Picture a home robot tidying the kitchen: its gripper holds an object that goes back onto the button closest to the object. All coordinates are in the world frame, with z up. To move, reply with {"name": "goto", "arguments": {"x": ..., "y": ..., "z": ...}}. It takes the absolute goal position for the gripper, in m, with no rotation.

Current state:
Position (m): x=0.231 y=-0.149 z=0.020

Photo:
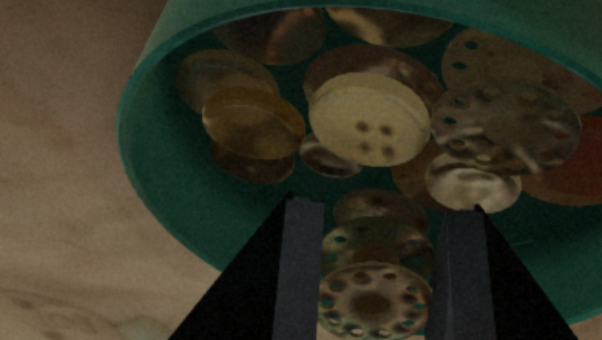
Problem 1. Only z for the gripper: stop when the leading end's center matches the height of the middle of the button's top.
{"name": "goto", "arguments": {"x": 0.231, "y": -0.149, "z": 0.012}}
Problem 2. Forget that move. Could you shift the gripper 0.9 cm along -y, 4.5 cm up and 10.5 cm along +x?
{"name": "goto", "arguments": {"x": 0.336, "y": -0.158, "z": 0.065}}
